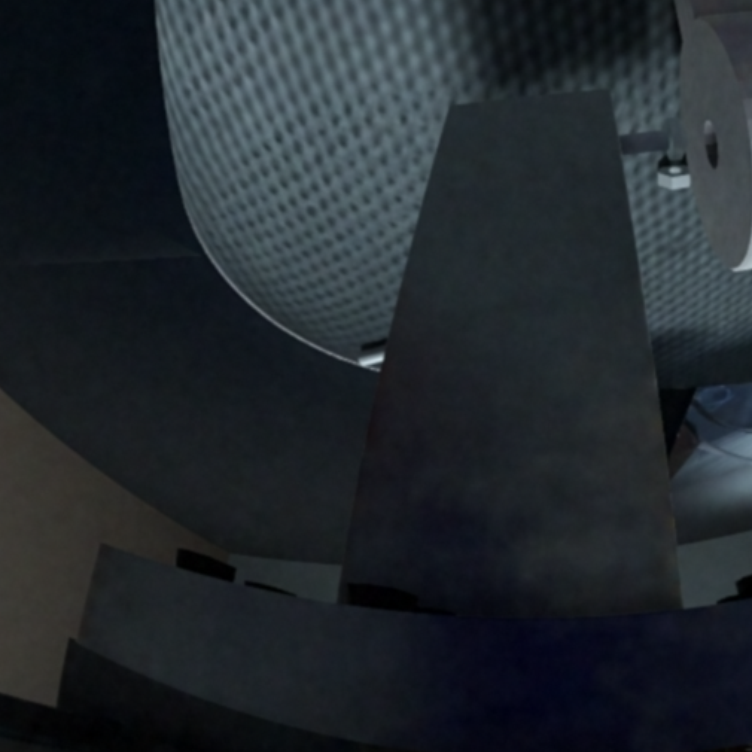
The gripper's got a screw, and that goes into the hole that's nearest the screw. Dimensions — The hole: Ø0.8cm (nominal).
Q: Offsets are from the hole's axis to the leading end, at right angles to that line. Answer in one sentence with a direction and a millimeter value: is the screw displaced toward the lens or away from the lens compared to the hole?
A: It is displaced 3.0 mm toward the lens.
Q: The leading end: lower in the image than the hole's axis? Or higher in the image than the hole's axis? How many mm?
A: 1.7 mm higher
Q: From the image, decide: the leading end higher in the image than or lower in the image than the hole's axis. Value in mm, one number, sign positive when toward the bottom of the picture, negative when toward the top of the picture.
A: -1.7
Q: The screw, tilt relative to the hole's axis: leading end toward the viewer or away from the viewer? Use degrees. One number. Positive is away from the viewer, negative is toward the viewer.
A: 0
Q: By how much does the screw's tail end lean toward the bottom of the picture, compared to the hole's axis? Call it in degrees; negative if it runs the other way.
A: -1
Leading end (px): (685, 137)
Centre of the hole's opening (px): (711, 144)
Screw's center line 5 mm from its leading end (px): (653, 141)
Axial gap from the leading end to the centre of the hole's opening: 4.7 mm
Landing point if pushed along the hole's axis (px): (714, 133)
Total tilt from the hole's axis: 1°
